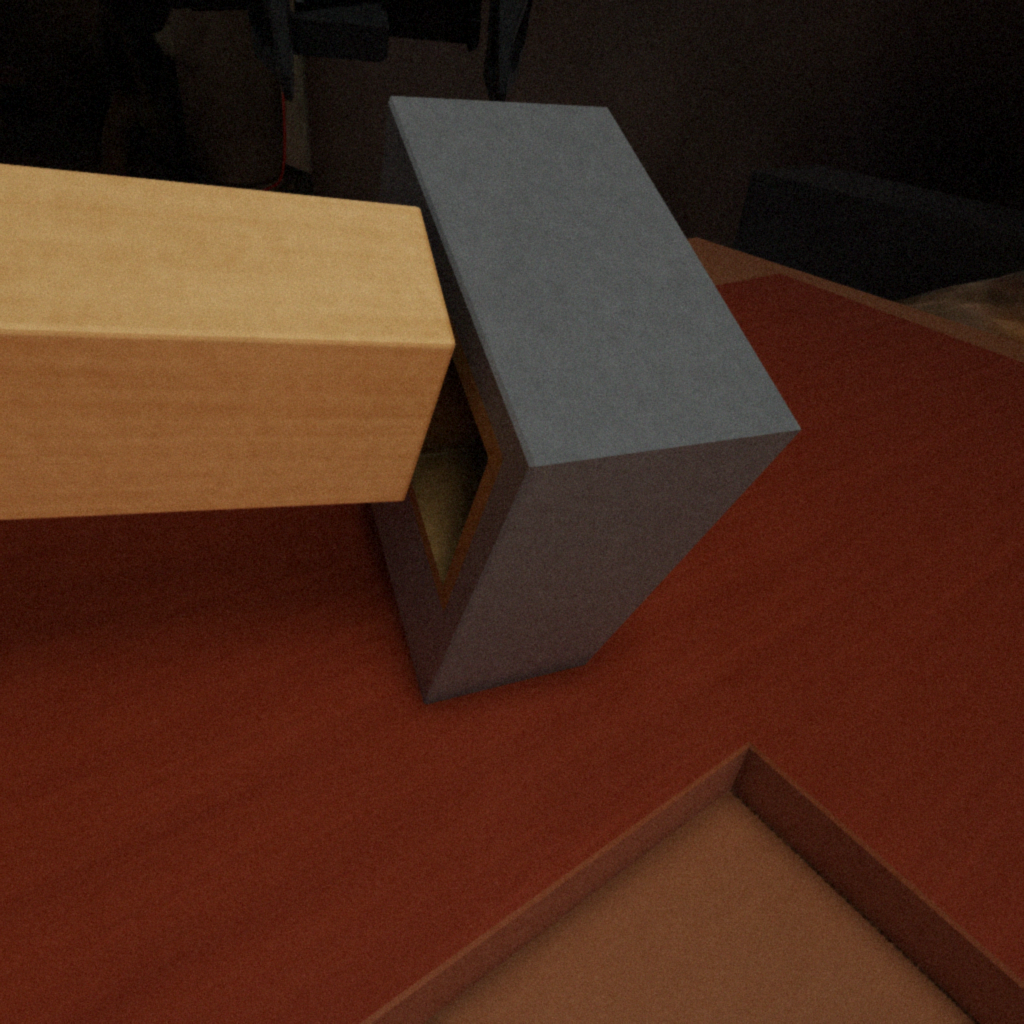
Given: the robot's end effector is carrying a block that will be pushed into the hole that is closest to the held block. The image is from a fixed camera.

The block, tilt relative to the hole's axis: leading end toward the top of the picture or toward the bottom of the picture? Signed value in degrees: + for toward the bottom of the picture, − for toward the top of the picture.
+6
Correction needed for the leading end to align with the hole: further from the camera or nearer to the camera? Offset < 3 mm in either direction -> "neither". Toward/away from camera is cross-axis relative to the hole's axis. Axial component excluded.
Further
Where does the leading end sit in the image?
[412, 365]
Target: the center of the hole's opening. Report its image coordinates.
[438, 457]
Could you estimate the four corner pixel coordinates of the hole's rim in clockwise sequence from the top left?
[433, 305], [488, 458], [442, 586], [404, 456]
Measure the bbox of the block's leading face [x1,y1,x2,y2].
[381, 204, 457, 502]
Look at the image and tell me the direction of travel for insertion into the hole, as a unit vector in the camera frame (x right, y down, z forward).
[0.92, -0.15, 0.36]
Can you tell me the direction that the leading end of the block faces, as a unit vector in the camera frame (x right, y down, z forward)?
[0.93, -0.05, 0.37]
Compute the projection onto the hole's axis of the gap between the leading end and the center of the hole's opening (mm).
5 mm
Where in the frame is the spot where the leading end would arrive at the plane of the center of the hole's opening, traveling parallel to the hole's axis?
[442, 363]
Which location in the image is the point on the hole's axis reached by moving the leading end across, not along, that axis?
[410, 461]
